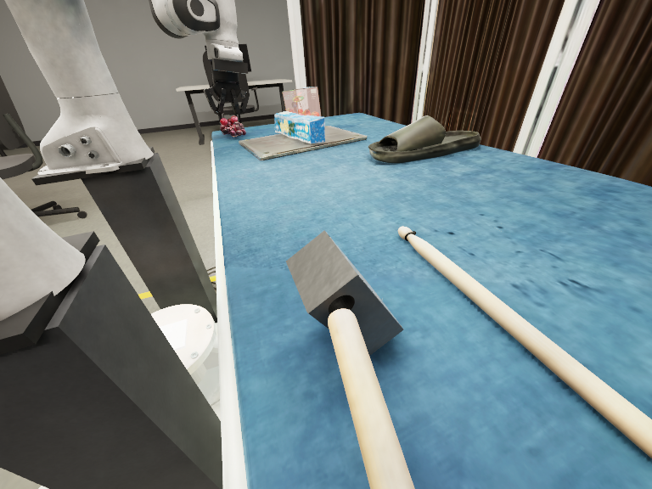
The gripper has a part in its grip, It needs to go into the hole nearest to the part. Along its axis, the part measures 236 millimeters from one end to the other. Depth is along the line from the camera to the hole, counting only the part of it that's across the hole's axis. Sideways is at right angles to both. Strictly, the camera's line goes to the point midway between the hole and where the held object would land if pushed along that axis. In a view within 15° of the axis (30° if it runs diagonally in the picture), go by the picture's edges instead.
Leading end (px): [339, 312]
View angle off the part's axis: 64 degrees

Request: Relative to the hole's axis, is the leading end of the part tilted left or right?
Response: Right

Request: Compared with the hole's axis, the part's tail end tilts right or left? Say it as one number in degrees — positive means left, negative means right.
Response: 12

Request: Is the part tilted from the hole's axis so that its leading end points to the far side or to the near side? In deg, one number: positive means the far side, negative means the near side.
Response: -10

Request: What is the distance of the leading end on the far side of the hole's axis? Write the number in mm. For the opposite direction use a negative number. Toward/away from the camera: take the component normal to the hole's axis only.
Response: -4

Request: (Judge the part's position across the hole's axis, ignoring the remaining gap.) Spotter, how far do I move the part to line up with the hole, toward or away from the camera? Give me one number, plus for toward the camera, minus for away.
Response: -4 mm
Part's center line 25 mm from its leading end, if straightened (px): [361, 352]
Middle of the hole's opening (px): [341, 306]
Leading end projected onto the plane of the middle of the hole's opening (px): [334, 304]
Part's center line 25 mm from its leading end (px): [352, 361]

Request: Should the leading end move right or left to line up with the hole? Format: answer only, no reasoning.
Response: Right

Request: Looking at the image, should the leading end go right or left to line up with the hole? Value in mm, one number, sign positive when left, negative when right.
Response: -3
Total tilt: 16 degrees
